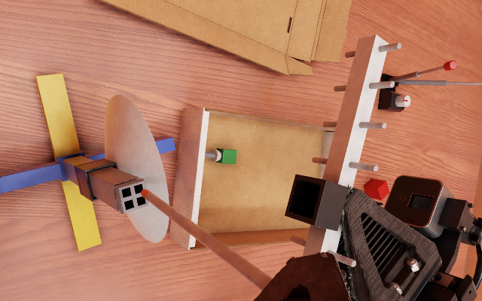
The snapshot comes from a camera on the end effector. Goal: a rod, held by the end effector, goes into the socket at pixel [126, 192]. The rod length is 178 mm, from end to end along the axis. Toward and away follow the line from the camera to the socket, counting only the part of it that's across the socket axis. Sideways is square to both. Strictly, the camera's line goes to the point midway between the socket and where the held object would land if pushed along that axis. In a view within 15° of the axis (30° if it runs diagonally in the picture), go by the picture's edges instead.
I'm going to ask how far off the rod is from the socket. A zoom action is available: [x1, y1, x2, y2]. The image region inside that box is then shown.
[90, 150, 190, 250]
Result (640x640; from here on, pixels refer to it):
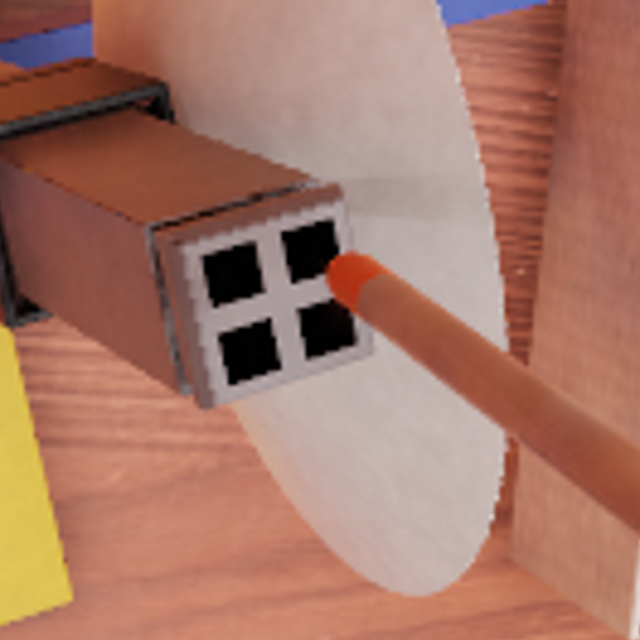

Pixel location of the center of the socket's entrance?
(233, 274)

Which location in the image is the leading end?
(340, 267)

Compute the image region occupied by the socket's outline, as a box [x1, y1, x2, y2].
[199, 239, 266, 309]

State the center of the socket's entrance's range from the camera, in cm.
27.5 cm

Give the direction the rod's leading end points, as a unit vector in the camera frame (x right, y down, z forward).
[-0.51, -0.13, 0.85]

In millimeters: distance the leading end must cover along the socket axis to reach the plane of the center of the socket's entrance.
17.0 mm

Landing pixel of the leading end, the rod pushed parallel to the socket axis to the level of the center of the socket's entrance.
(285, 239)

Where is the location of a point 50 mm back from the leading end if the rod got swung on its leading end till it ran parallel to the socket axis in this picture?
(542, 371)

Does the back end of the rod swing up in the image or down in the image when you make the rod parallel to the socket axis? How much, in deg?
Up, 3°

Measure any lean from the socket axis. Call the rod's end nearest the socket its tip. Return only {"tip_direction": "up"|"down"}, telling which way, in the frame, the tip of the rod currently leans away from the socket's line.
{"tip_direction": "up"}

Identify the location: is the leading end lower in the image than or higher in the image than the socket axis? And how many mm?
Higher, 5.8 mm

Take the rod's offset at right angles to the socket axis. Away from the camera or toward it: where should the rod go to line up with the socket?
Toward it

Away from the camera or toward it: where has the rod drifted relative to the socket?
Away from it

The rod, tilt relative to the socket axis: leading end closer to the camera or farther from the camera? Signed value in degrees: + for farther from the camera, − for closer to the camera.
1

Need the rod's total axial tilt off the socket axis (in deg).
4°
